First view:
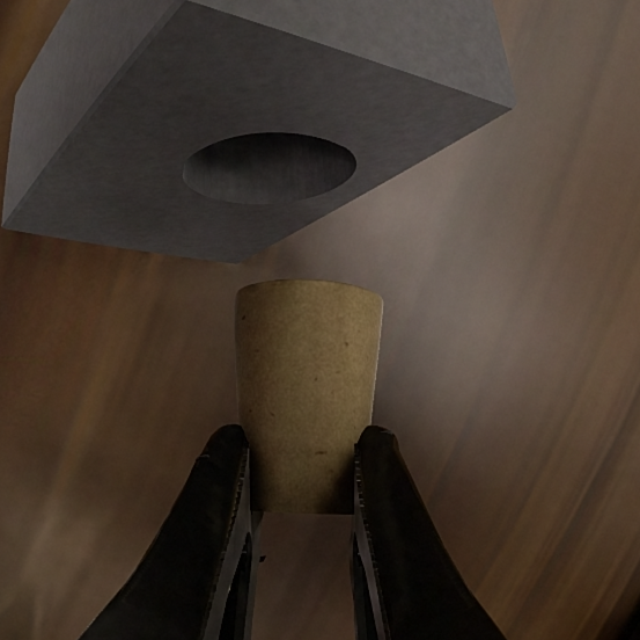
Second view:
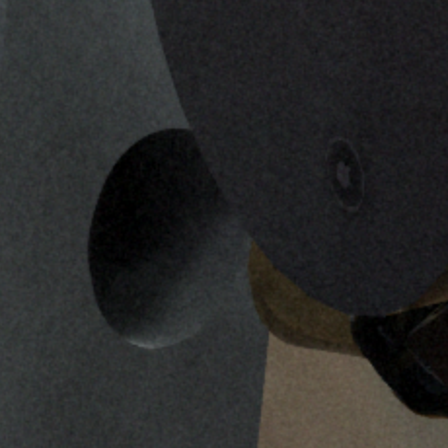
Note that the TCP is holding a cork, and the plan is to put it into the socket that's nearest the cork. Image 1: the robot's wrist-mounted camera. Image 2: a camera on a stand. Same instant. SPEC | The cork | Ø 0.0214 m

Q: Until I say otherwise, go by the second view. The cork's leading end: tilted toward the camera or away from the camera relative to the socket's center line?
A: Away
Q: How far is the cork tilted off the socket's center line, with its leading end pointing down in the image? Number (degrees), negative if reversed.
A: -3
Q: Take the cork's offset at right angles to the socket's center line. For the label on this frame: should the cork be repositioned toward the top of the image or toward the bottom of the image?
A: Bottom
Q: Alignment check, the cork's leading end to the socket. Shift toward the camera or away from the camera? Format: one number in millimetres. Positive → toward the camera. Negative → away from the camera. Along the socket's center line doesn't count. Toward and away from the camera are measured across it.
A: +4.7
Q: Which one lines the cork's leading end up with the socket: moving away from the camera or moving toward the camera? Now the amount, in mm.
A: Toward, 4.7 mm
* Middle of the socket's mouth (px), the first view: [269, 172]
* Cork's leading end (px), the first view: [308, 299]
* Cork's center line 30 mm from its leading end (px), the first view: [301, 509]
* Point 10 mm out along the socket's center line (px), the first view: [273, 235]
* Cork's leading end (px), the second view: [317, 256]
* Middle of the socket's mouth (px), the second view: [167, 237]
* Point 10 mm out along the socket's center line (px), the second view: [229, 250]
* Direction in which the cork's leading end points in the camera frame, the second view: [-0.59, -0.19, 0.78]
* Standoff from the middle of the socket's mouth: 19.5 mm
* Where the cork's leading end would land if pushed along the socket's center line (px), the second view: [196, 230]
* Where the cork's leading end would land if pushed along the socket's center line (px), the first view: [298, 175]
